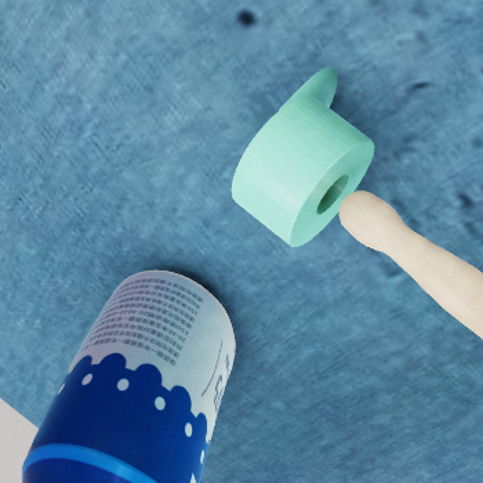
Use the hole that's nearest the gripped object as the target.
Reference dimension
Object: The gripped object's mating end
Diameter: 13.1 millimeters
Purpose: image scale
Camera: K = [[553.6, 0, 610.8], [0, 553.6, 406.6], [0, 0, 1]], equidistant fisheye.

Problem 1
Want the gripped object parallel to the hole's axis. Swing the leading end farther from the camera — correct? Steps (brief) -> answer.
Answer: If it were straight, the gripped object would be seen about 75° from end-on
It's seen about 67° from end-on
Its back end leans 75 - 67 = 8° closer to the camera, so its leading end points farther from the camera
Answer: No
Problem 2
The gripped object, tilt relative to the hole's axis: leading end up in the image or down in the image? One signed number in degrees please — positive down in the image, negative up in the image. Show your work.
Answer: Leading end at (344, 200)
30 mm back along its center line: (422, 260)
If it were straight, that would be at (424, 261)
The difference has a component of 0.3 px up in the image
At about 3.59 px/mm, that's 0.3 / 3.59 = 0.1 mm
Its back end leans asin(0.1 / 30) = 0° that way
Answer: 0
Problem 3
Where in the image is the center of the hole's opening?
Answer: (332, 194)
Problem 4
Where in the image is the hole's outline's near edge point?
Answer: (327, 190)
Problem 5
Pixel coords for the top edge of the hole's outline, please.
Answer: (348, 174)
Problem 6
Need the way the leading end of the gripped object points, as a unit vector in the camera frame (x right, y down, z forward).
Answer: [-0.78, -0.60, -0.20]
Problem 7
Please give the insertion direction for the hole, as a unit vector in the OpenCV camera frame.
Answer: [-0.74, -0.57, -0.35]
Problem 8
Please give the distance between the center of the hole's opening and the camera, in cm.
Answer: 16.6 cm
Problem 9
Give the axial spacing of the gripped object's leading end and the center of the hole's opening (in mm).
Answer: 3.7 mm
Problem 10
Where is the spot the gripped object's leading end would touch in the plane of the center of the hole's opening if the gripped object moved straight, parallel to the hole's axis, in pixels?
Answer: (335, 193)
